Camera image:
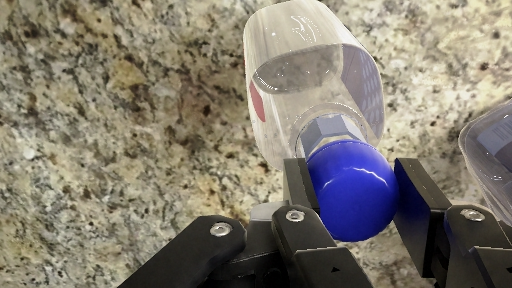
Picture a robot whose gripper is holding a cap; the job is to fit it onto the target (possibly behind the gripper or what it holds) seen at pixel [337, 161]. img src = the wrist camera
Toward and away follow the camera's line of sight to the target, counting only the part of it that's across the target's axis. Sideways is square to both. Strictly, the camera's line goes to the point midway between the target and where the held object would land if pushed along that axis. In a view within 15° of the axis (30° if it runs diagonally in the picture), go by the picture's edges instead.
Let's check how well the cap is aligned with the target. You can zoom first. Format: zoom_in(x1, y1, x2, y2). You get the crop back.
zoom_in(220, 40, 420, 240)
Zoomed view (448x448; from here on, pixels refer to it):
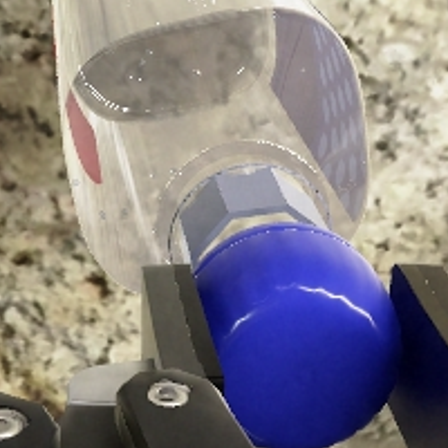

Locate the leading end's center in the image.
(276, 309)

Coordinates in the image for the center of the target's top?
(262, 272)

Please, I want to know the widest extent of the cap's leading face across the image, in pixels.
201 px

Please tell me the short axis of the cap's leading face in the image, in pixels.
173 px

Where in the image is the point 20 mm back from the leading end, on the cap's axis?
(302, 375)

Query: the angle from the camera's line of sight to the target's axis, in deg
30°

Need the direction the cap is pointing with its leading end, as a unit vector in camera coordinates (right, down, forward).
[-0.02, -0.40, 0.92]

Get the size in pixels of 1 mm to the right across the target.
5.8

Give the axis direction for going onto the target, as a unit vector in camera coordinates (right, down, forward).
[-0.04, -0.43, 0.90]

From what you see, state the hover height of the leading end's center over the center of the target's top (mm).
22 mm

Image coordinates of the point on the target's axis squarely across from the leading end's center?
(287, 335)

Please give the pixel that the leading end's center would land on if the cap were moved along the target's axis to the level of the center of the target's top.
(252, 248)

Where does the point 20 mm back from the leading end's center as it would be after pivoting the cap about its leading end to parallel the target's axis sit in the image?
(303, 379)

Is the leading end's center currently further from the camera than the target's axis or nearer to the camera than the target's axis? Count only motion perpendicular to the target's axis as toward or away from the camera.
nearer

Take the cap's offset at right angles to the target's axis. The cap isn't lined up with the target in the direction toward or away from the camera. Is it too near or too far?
Too near

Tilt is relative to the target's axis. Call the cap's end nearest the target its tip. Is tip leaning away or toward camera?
away
